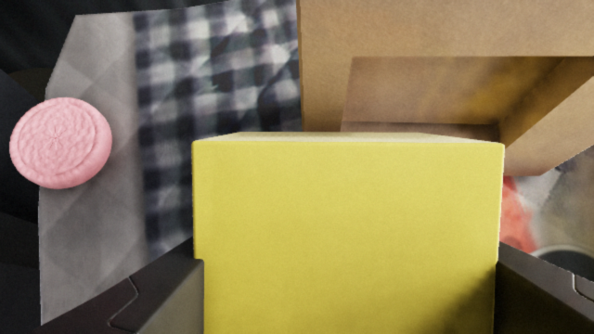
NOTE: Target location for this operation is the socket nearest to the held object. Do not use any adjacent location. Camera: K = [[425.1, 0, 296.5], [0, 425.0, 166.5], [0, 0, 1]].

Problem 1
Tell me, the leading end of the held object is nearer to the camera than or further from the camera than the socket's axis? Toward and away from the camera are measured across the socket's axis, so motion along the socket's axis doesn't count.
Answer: nearer
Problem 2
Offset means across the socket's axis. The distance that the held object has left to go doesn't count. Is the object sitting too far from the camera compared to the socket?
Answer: No
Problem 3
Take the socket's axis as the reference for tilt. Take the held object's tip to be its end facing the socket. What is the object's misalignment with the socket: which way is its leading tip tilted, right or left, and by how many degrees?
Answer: Right, 5.0 degrees
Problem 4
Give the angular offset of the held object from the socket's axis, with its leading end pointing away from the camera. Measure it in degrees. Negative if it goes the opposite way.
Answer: -24.7
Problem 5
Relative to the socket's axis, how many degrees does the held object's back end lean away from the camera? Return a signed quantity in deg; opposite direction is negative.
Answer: 24.7
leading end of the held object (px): [336, 135]
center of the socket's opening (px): [443, 114]
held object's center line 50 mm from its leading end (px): [333, 322]
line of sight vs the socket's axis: 65.4 degrees
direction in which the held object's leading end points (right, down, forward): [0.01, -0.99, -0.11]
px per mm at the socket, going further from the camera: 1.5
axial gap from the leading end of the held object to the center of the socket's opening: 13.2 mm
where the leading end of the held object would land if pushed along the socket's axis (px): [335, 89]
